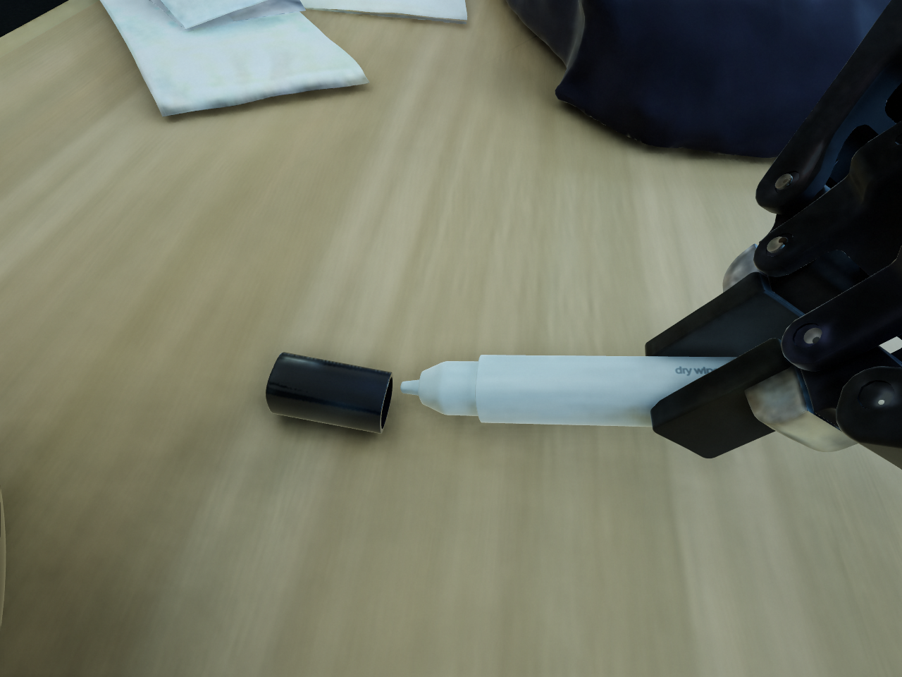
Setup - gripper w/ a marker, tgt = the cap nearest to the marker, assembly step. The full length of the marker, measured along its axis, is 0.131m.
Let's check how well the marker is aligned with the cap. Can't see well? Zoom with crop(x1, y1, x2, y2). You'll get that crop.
crop(340, 290, 530, 480)
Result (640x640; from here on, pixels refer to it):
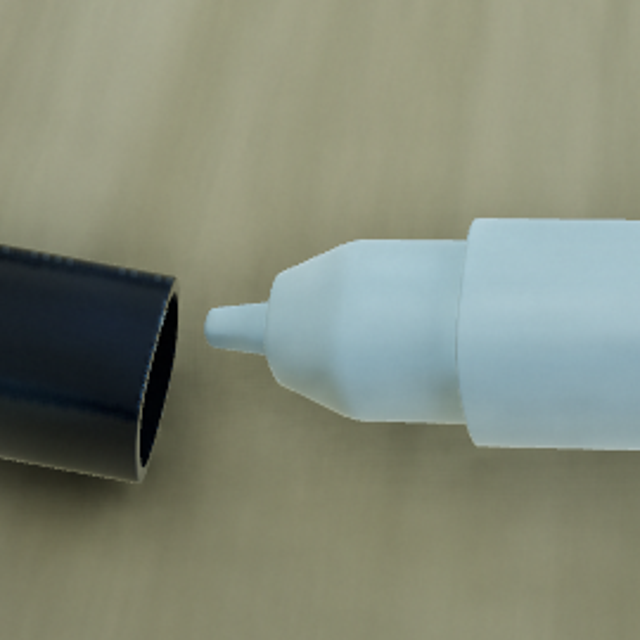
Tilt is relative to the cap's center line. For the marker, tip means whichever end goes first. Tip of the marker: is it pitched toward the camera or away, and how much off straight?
Away, 13.1°
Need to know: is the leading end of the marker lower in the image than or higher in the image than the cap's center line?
Higher
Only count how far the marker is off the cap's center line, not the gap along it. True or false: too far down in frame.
False
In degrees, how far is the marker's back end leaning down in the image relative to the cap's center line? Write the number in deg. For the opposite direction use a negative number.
-8.8
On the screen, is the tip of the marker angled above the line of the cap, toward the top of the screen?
No
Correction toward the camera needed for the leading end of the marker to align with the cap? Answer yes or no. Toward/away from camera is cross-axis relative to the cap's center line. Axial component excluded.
No
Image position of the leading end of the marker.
(205,327)
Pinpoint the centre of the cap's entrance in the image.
(159,380)
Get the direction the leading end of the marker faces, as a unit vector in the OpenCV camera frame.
[-0.97, 0.00, 0.23]
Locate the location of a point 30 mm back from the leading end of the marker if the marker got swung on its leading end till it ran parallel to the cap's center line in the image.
(528,388)
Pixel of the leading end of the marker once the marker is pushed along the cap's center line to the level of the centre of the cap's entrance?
(167,320)
